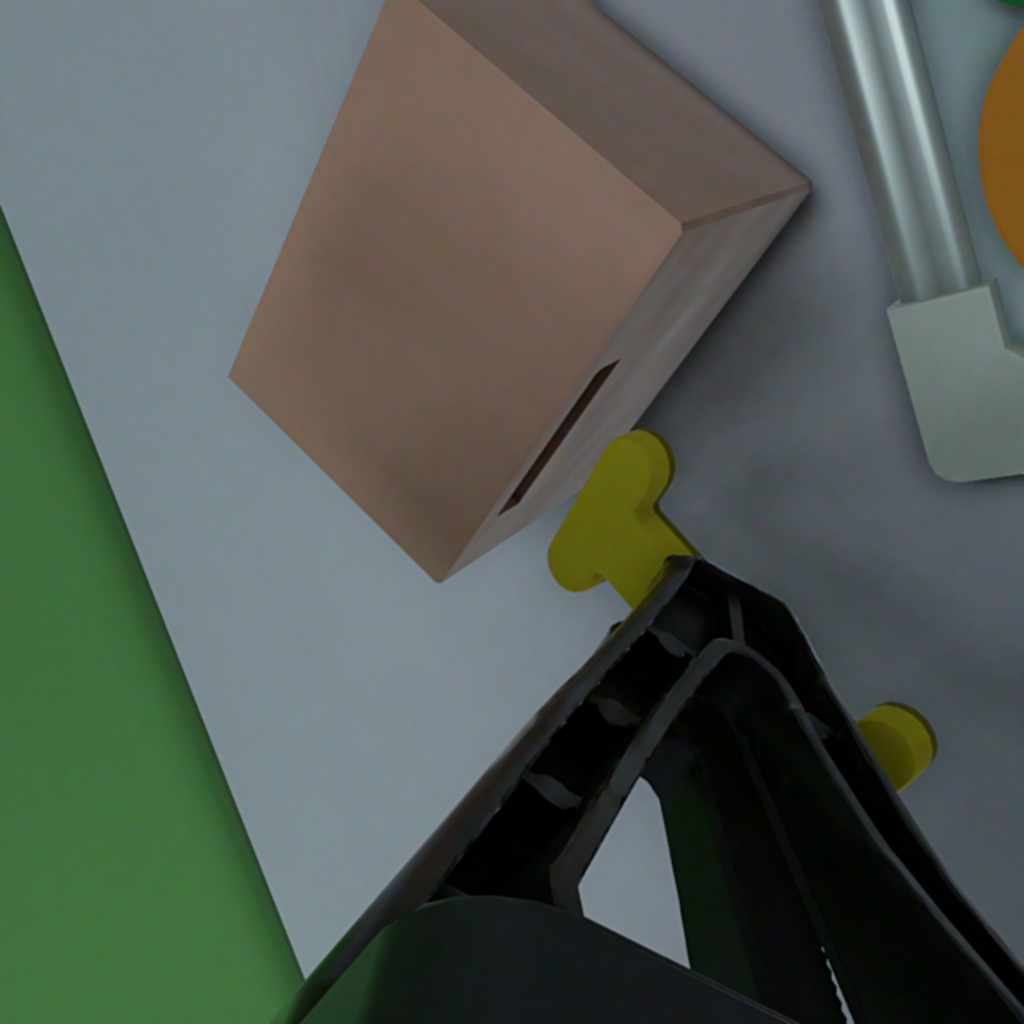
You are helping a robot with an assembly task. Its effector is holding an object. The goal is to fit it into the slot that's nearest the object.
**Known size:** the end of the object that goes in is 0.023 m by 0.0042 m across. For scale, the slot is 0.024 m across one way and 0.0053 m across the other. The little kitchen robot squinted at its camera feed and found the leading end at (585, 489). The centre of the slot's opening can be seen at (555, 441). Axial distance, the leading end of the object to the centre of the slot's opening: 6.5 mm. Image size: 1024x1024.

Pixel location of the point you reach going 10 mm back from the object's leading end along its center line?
(643, 555)
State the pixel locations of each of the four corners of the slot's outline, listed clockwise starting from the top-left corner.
(598, 369), (621, 358), (518, 503), (495, 518)
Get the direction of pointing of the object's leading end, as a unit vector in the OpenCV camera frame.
[-0.60, -0.71, 0.36]
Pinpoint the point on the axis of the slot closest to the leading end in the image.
(596, 480)
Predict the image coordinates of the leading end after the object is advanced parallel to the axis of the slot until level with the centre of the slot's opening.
(543, 451)
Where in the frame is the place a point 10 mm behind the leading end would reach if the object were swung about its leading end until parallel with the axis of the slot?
(651, 551)
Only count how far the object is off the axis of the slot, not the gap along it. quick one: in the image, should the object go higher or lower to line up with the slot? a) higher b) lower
a
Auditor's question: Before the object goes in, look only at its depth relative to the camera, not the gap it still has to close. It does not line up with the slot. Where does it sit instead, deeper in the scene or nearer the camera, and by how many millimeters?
Nearer the camera, 1 mm
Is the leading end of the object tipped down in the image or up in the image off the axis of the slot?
up
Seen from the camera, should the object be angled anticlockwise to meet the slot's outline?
No
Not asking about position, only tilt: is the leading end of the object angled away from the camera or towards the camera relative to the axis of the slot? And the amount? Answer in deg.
10° away
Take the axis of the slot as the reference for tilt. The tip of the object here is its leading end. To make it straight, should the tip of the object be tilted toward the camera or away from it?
The tip should be tilted 10° toward the camera.
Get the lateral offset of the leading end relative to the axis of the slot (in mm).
2
